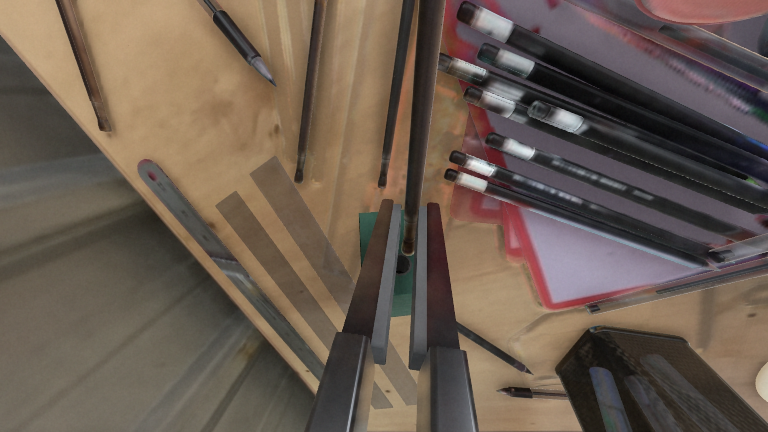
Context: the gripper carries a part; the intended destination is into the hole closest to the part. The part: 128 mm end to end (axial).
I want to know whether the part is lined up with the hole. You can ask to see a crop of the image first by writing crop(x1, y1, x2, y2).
crop(360, 210, 460, 310)
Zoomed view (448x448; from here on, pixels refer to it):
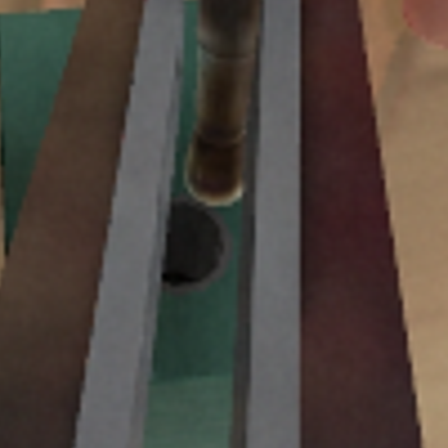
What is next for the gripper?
Tilt the part's back end 2° to the right and 11° nearer to the camera, pivoting on its leading end. Shift the part 3 mm to the left and 2 mm nearer to the camera. Then slide it straight in.
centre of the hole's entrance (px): [178, 242]
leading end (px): [215, 182]
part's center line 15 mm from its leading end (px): [226, 70]
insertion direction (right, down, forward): [0.00, 0.61, 0.79]
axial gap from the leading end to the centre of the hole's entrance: 10 mm
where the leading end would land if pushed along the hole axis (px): [207, 227]
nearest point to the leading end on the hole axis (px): [184, 198]
